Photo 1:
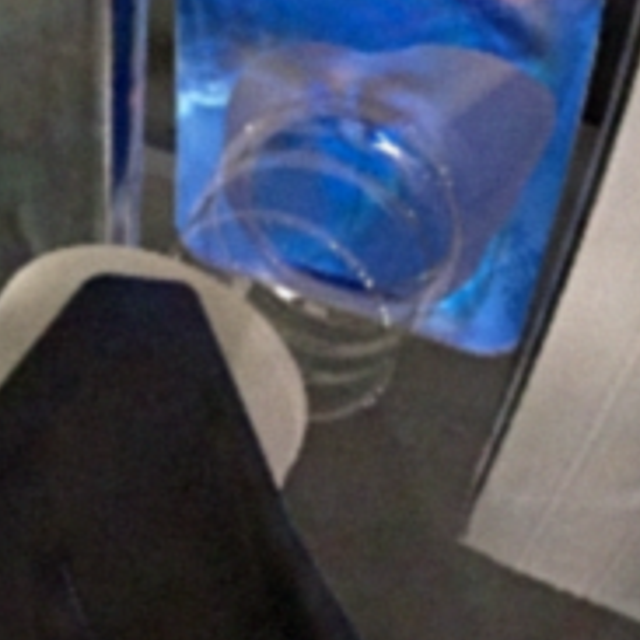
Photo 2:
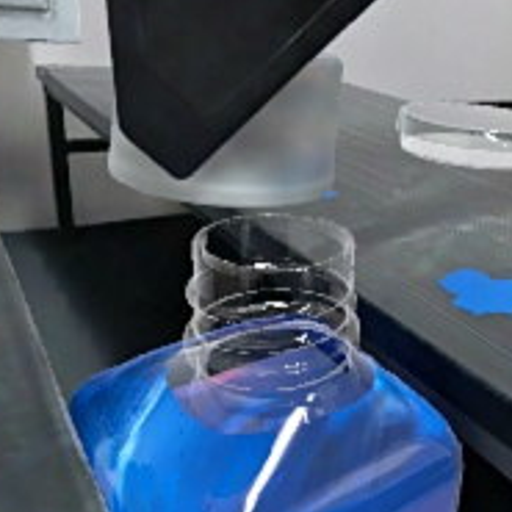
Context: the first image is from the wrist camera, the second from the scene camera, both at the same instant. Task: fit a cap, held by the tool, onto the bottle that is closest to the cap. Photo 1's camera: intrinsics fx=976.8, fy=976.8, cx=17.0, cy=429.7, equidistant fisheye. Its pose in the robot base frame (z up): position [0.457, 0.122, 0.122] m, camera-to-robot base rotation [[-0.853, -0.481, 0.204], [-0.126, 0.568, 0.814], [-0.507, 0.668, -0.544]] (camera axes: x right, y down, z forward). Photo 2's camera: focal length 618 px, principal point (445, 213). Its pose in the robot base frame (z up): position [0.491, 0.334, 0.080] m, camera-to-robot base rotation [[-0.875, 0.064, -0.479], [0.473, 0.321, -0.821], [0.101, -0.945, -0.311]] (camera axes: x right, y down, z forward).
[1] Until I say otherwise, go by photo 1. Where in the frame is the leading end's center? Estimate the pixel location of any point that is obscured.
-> (146, 378)

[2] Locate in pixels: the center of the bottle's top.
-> (272, 326)

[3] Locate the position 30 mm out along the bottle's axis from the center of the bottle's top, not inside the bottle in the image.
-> (177, 492)

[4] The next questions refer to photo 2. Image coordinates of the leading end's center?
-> (227, 175)

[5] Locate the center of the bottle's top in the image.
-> (275, 238)

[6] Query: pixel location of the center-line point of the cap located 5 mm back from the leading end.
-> (229, 149)

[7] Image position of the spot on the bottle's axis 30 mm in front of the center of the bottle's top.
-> (278, 97)

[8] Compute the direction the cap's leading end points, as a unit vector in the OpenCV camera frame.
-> [-0.18, 0.94, 0.28]

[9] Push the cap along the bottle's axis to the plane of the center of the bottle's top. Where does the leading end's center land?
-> (227, 247)

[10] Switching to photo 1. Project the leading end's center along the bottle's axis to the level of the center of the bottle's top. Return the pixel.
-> (195, 304)

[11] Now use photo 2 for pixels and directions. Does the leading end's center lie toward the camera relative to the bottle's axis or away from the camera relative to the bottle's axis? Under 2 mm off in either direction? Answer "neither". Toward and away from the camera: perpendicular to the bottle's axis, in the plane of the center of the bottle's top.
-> Toward

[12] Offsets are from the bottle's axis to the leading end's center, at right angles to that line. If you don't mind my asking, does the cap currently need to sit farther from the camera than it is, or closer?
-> farther

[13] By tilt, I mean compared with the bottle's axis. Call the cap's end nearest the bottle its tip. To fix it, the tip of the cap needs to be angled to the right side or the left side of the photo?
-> It needs to be angled to the right side.

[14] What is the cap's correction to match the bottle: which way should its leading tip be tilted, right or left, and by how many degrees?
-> Right, 5 degrees

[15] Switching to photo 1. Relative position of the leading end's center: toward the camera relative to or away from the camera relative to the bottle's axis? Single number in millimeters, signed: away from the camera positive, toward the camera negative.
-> 4.1
